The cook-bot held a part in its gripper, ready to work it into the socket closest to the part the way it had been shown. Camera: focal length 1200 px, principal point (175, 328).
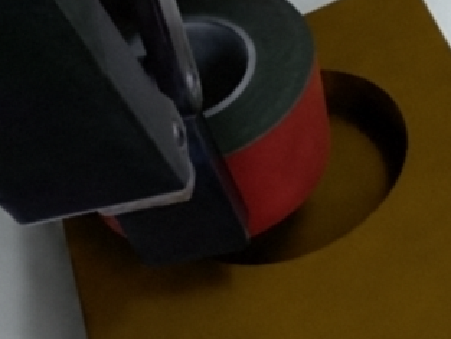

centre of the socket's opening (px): (279, 162)
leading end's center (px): (206, 155)
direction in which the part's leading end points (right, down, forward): [0.21, 0.56, 0.80]
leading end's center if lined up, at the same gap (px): (272, 144)
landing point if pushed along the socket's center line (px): (215, 172)
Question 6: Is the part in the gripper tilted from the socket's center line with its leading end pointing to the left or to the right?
left
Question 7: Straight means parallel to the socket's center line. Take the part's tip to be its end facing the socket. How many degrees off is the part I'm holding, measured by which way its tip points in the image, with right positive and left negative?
-7°
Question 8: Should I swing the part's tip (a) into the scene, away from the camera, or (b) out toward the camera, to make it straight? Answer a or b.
b
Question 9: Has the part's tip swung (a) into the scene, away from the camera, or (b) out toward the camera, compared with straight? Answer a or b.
a
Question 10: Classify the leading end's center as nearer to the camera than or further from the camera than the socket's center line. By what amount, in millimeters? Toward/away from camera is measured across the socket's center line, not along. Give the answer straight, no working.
5.3 mm further
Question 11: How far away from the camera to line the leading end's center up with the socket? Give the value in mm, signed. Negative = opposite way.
-5.3
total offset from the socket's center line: 14.3 mm
